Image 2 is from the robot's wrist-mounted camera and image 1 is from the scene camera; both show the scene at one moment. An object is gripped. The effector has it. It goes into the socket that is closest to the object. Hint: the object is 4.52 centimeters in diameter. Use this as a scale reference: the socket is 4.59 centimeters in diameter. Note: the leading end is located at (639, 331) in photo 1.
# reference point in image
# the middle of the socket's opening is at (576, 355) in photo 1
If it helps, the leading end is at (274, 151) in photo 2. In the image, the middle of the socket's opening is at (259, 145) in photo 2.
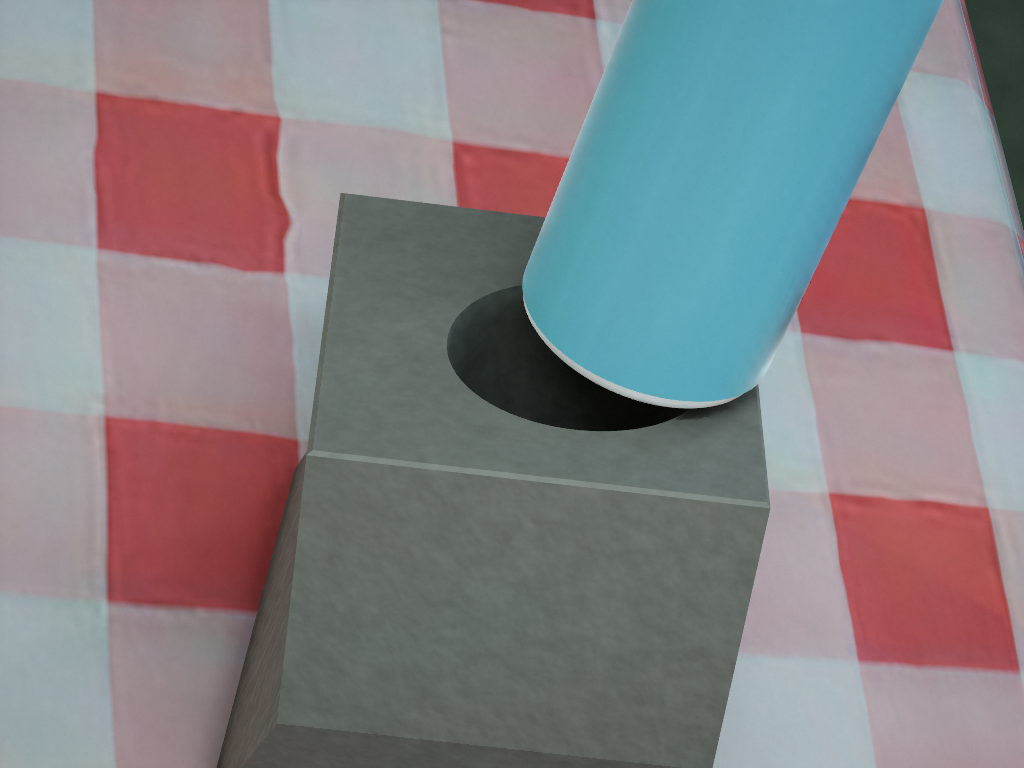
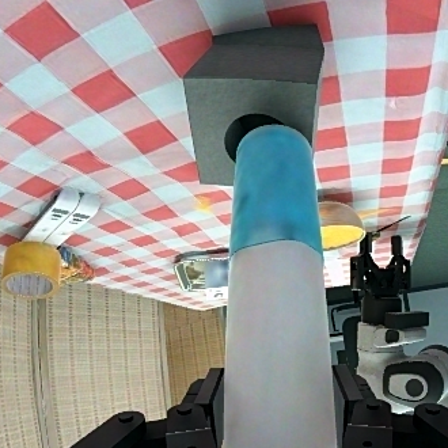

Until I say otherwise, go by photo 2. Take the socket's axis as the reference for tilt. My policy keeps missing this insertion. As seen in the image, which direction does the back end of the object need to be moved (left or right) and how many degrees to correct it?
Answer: Left, 11 degrees
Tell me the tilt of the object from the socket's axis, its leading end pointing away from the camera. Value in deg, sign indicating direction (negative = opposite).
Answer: -1
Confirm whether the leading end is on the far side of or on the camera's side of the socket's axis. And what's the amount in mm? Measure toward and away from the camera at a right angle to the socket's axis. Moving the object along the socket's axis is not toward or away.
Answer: 3.0 mm to the camera's side
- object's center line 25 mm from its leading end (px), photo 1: (688, 219)
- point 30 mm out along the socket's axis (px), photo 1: (601, 208)
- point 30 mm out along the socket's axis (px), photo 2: (249, 173)
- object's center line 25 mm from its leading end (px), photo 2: (274, 178)
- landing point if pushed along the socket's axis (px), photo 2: (275, 146)
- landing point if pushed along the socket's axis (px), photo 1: (633, 361)
